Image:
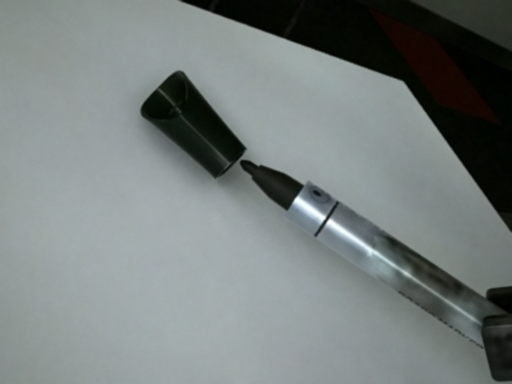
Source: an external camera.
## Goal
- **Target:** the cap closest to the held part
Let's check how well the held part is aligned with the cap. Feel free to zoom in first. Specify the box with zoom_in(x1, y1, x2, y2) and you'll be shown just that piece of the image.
zoom_in(190, 100, 300, 210)
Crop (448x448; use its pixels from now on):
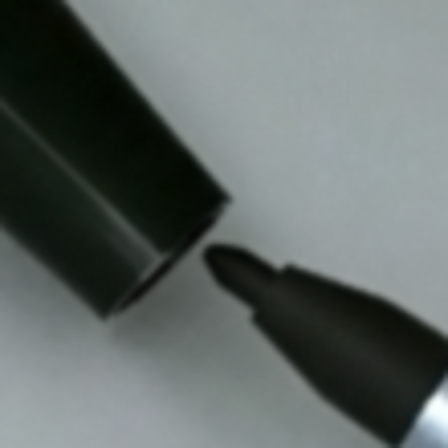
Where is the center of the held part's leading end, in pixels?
(204, 248)
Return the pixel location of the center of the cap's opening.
(168, 261)
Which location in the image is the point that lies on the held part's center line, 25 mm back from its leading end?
(444, 409)
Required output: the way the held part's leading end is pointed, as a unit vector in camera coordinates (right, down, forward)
[-0.83, -0.56, 0.07]
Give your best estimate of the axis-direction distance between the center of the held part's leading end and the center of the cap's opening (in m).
0.001 m
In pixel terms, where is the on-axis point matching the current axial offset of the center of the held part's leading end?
(178, 272)
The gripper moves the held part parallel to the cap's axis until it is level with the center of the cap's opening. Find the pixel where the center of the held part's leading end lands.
(194, 238)
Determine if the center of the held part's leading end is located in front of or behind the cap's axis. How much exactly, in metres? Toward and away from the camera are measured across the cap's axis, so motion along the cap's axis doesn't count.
Can't tell exactly from this view: somewhere between 0.012 m in front and 0.008 m behind. I'd look again from closer, or from another side.
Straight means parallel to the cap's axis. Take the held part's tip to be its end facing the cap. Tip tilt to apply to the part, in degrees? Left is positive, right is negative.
-12°
